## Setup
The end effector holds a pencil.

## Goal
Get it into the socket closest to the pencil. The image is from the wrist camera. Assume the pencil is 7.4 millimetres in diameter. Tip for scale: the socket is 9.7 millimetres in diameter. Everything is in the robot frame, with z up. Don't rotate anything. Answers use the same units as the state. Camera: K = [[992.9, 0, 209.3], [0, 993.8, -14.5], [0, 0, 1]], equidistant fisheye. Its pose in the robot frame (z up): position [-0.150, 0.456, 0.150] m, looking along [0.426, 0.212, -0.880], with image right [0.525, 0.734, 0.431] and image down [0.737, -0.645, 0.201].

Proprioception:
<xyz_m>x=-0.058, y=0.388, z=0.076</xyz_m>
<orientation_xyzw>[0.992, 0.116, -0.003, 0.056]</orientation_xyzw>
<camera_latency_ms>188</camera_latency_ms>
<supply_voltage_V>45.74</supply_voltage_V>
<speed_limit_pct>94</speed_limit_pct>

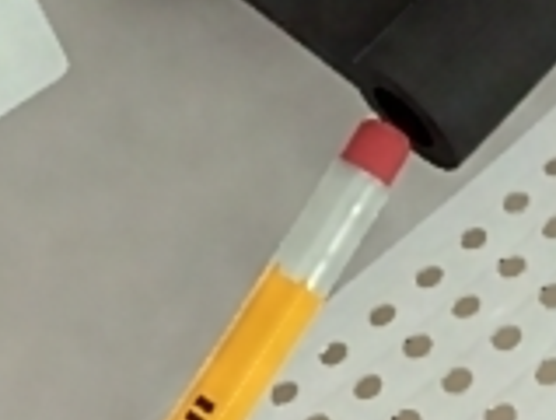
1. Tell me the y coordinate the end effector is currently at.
0.388 m
